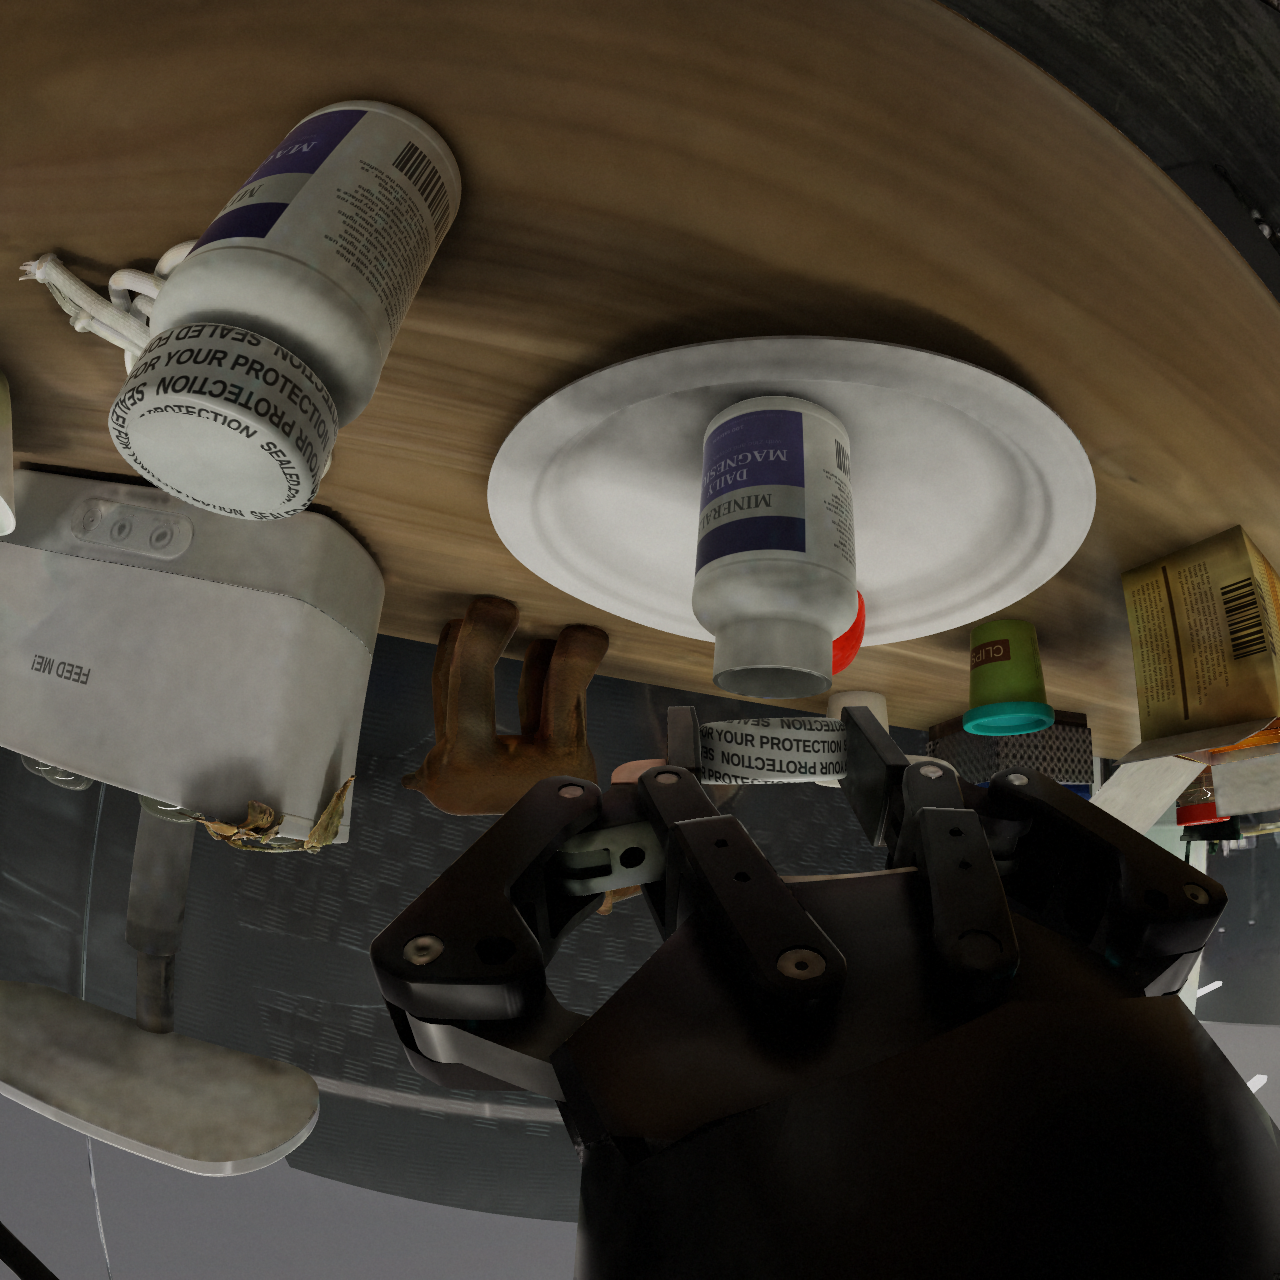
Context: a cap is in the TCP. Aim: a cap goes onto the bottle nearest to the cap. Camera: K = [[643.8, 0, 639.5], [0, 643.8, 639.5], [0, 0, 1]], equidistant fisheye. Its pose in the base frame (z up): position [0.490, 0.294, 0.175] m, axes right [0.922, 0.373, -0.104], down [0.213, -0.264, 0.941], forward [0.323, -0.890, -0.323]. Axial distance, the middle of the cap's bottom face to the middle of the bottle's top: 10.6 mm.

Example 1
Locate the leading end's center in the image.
(770, 723)

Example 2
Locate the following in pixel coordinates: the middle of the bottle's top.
(772, 684)

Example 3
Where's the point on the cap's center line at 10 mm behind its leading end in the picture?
(771, 761)

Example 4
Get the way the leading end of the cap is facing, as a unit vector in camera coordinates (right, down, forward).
[-0.01, -0.98, 0.20]

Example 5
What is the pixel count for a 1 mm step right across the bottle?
3.7

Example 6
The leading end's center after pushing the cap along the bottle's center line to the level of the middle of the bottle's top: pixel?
(772, 684)

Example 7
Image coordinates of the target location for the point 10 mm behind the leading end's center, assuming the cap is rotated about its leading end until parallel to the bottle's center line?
(767, 760)

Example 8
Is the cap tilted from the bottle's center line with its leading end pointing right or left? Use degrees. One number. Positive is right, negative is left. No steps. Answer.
-5

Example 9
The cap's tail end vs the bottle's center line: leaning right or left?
right

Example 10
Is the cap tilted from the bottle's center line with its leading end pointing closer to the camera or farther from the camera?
closer

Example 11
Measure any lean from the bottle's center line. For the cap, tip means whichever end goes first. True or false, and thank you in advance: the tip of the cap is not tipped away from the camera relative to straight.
True

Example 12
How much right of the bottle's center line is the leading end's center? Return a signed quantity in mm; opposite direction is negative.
0.0

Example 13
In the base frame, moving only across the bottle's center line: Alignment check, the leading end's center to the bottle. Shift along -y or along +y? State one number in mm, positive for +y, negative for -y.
0.0

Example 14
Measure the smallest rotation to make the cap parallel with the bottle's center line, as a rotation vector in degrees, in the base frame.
[-5, -9, 0]

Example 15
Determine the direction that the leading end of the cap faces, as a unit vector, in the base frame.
[-0.15, 0.08, -0.98]

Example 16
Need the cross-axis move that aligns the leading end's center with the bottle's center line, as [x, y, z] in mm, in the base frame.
[0.1, 0.0, 0.0]
